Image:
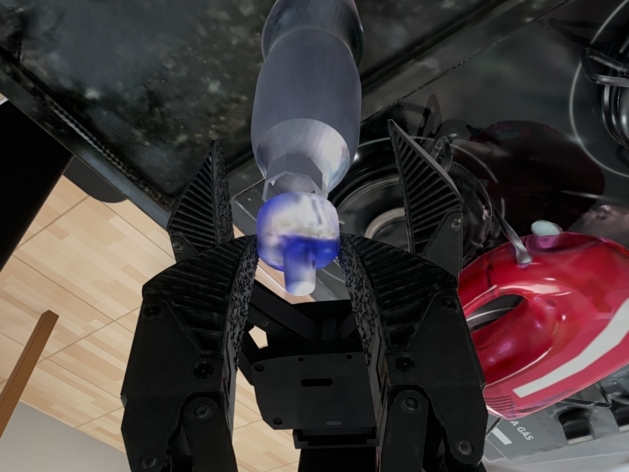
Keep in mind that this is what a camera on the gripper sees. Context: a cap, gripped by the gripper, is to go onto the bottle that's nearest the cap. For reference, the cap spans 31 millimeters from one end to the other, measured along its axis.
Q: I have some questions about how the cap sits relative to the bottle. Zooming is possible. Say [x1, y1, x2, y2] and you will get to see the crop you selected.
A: [140, 100, 370, 330]
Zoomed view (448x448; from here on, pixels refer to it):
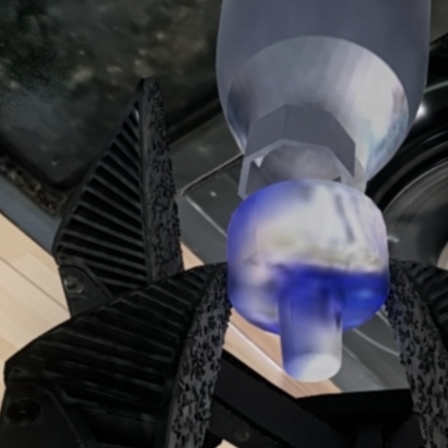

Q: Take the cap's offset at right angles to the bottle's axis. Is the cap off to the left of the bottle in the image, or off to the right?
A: It's off to the right.

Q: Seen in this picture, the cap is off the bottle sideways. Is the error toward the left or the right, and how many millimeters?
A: Toward the right, 3.0 mm

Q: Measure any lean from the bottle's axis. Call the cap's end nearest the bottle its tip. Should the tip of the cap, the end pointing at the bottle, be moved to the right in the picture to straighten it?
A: Yes

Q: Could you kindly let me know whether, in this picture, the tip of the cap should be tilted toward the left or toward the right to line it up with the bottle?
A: The tip should be tilted toward the right.

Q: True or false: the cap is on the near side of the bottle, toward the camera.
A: True

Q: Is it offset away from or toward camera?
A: Toward

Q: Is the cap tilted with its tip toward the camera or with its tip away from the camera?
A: It's tilted 8° with its tip toward the camera.

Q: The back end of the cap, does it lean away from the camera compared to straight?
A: Yes

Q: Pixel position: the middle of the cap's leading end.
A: [306, 231]

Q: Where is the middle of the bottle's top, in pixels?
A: [295, 186]

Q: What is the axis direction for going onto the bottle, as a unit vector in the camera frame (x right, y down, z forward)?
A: [0.04, -0.68, 0.73]

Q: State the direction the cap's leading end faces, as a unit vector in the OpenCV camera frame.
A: [-0.05, -0.78, 0.63]

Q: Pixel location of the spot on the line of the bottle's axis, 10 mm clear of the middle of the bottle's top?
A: [292, 217]

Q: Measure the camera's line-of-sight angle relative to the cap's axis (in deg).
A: 49 deg

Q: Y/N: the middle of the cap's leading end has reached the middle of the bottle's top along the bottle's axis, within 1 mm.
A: no

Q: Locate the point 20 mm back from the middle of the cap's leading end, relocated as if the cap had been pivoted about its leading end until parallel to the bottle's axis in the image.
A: [299, 305]

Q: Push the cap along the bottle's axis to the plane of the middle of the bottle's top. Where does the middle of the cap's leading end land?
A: [312, 165]

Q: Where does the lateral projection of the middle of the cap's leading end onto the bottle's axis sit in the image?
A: [288, 252]
